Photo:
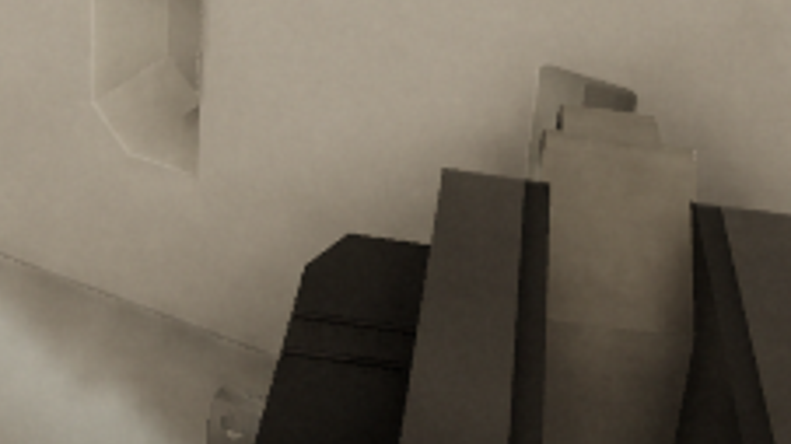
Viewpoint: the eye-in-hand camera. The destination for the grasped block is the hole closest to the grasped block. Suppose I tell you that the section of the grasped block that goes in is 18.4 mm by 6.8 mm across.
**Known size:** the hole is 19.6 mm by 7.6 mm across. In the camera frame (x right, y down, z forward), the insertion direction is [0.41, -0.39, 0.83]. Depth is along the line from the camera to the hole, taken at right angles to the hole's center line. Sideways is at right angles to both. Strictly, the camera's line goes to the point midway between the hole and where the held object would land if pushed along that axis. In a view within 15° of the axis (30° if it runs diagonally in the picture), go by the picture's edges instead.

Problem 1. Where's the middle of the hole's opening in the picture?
(571, 195)
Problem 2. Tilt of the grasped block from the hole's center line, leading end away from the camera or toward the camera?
away
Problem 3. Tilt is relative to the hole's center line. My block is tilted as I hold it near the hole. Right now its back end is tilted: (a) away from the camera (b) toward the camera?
b
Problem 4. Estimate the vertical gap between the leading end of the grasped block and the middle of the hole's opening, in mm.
5.9 mm
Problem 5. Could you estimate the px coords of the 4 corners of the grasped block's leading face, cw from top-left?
(559, 103), (657, 116), (615, 354), (522, 343)
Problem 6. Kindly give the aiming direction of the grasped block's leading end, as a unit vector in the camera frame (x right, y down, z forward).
[-0.02, -0.33, 0.94]
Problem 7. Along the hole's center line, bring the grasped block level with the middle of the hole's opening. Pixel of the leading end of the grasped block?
(620, 195)
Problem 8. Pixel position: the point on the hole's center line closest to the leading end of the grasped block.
(538, 230)
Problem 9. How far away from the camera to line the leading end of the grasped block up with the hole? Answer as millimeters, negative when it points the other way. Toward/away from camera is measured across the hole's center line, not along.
2.9
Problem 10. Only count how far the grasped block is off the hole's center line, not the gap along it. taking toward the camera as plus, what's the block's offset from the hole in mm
+2.9 mm
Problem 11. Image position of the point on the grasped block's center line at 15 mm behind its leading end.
(596, 323)
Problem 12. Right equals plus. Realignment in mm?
-2.7 mm
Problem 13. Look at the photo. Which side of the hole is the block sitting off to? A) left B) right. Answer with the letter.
B
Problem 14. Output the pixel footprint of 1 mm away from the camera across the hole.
11.0
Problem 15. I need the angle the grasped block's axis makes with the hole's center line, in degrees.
26°
